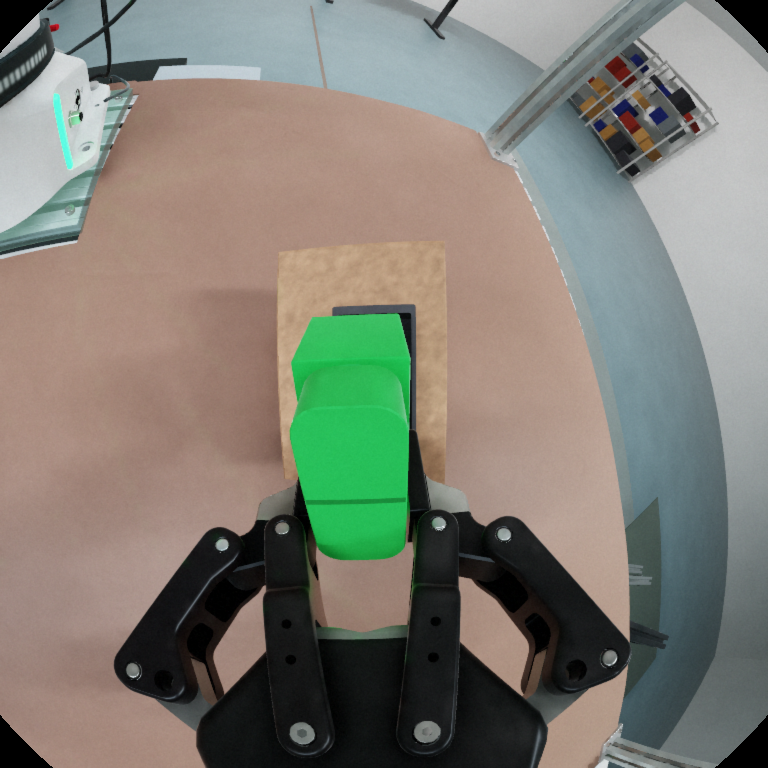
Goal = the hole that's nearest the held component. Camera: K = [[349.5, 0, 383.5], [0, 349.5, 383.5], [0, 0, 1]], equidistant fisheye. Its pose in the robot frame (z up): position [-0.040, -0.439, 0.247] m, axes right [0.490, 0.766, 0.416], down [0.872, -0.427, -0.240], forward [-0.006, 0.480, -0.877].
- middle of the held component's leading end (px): [359, 392]
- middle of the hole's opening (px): [373, 384]
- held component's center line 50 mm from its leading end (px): [356, 484]
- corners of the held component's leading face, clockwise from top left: [310, 316], [399, 313], [399, 452], [328, 454]
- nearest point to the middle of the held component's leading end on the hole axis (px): [359, 392]
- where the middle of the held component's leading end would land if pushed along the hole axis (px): [373, 383]

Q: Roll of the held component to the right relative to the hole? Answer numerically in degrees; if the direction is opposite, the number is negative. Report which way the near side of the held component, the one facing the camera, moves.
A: 1

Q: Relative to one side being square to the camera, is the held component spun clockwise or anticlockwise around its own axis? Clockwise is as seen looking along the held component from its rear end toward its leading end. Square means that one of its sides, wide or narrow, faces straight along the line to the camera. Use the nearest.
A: anticlockwise

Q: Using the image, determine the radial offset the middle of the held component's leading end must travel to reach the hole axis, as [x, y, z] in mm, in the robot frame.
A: [0.1, 0.0, 0.0]

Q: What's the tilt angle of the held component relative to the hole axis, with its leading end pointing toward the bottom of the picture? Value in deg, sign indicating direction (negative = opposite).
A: -24

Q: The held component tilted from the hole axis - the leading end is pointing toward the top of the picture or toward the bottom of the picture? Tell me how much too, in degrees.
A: up, 24°

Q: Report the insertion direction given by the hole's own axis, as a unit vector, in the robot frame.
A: [-0.02, 0.62, -0.78]

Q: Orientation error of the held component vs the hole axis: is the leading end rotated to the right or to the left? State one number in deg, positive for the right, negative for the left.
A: -10

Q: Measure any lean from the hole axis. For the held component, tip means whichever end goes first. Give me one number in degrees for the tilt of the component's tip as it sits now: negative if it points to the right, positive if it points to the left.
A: +10°
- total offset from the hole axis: 0.1 mm
